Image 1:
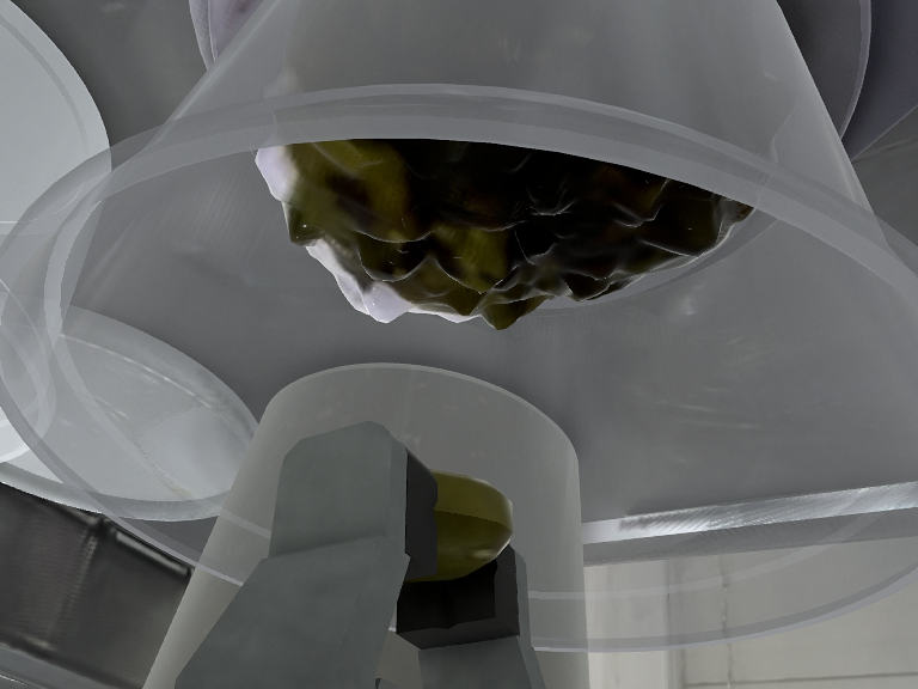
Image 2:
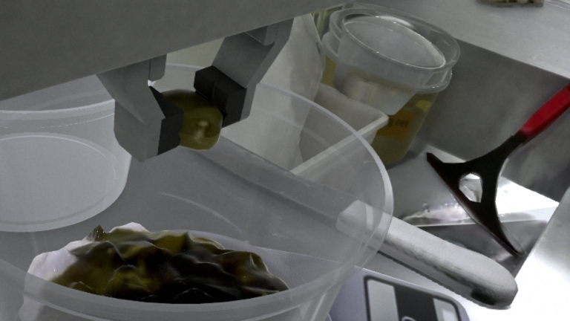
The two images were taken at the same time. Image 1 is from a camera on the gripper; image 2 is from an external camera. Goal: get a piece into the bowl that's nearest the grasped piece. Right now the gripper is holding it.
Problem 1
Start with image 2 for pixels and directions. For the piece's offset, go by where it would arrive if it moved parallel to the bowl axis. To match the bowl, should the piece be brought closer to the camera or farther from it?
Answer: Closer
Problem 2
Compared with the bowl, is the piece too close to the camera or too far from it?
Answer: Too far
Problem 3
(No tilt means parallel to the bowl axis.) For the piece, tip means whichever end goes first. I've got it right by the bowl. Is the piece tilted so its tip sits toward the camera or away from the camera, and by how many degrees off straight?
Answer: Tip away from the camera, 7.4°
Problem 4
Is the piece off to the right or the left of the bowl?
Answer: It's off to the right.
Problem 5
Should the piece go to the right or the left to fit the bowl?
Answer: It should go to the left.
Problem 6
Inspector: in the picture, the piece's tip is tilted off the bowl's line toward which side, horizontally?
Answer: Left
